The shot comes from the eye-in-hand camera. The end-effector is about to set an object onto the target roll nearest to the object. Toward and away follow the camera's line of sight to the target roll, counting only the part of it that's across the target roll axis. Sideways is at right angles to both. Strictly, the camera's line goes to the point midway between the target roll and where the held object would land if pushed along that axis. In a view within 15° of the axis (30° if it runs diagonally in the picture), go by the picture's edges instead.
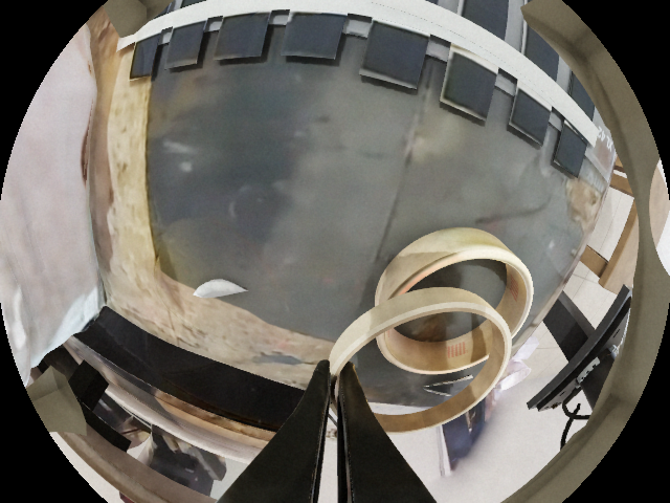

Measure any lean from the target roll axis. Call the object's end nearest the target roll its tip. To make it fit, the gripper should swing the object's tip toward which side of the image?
Right
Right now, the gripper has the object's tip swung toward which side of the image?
Left
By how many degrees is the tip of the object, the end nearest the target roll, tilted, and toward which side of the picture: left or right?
9.1° to the left
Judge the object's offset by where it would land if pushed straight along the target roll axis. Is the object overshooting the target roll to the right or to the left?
left
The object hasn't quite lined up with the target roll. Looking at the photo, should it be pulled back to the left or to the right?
It should be pulled back to the right.
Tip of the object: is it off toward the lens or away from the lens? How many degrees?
Away from the lens, 7.3°
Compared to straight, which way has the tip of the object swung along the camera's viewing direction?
Away from the camera
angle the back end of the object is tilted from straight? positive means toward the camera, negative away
+7.3°
